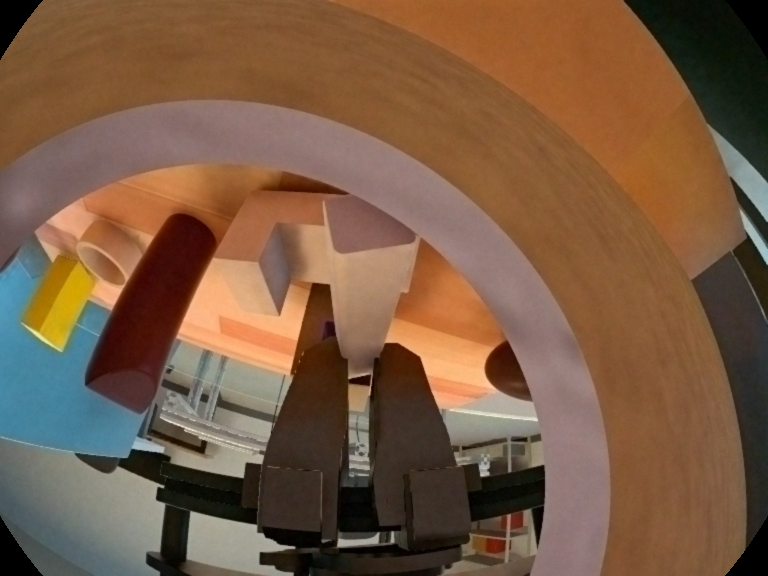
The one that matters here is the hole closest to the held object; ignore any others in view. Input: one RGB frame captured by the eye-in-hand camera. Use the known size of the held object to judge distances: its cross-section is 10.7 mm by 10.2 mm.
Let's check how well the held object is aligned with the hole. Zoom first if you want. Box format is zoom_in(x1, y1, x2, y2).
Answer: zoom_in(240, 270, 430, 460)
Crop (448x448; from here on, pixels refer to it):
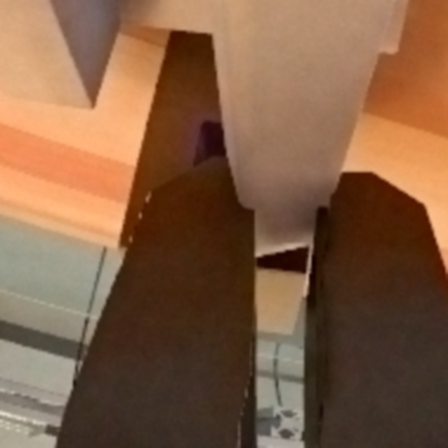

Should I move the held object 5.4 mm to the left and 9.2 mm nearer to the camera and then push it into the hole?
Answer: Not yet. That move goes the wrong way. Tilt the held object's tail end 7° further from the camera, pivoting on its leading end. Twist it 20° clockwise, as seen from its tail end. Shift the held object 5.4 mm to the left and 9.2 mm further from the camera. Then push it straight in.

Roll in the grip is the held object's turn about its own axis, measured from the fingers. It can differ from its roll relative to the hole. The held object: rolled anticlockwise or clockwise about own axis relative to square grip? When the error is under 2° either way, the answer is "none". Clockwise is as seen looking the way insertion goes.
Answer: Anticlockwise

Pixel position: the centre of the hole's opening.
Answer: [240, 165]

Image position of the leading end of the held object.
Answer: [276, 217]

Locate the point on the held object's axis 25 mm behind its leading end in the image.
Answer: [280, 156]

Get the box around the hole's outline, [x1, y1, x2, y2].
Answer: [186, 120, 291, 212]

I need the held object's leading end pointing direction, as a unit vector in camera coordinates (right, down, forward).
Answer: [-0.10, 0.48, 0.87]

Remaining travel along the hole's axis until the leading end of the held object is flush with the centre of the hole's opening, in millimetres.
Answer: 2.9 mm

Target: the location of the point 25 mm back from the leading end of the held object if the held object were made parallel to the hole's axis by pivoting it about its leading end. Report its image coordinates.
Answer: [285, 132]

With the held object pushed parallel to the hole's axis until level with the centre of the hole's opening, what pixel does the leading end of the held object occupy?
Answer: [275, 224]
